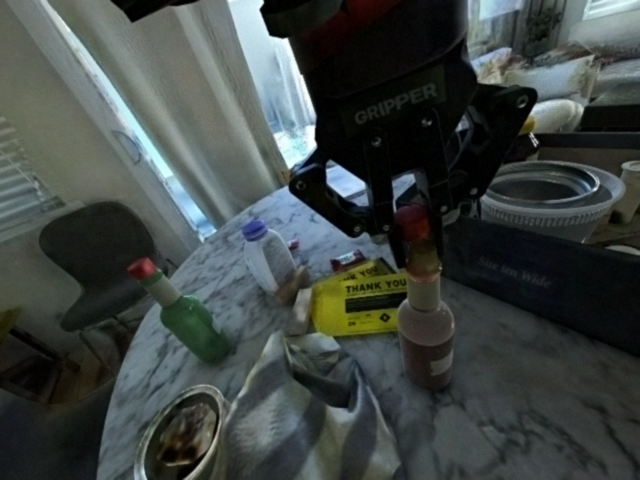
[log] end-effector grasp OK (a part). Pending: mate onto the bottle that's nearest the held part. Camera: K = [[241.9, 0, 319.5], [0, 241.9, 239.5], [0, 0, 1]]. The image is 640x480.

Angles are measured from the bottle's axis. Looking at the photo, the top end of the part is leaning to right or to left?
left
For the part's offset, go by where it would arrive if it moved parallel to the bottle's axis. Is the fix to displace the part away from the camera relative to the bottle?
No
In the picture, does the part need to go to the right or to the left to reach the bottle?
It needs to go to the right.
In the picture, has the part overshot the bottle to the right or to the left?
It has overshot to the left.
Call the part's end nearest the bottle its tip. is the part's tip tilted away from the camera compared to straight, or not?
yes
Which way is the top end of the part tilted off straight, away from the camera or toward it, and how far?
Toward the camera, 3.9 degrees
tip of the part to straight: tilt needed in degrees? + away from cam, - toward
-3.9°
